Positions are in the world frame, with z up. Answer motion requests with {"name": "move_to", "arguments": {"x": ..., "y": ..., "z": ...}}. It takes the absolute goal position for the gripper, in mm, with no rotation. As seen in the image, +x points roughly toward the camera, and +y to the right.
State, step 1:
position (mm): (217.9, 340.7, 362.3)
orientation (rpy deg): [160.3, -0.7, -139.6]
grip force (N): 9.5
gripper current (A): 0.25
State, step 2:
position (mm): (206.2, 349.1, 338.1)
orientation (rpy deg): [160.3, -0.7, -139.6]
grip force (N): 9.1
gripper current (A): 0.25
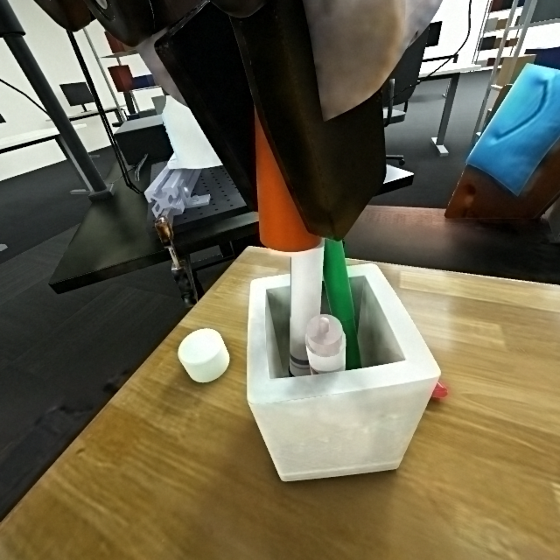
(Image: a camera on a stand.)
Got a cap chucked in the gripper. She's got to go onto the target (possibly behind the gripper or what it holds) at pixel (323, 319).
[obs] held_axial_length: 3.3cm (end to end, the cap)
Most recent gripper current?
0.25 A
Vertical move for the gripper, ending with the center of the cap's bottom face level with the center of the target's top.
{"name": "move_to", "arguments": {"x": 206.2, "y": 349.1, "z": 307.8}}
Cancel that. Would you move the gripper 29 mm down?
{"name": "move_to", "arguments": {"x": 206.2, "y": 349.1, "z": 309.1}}
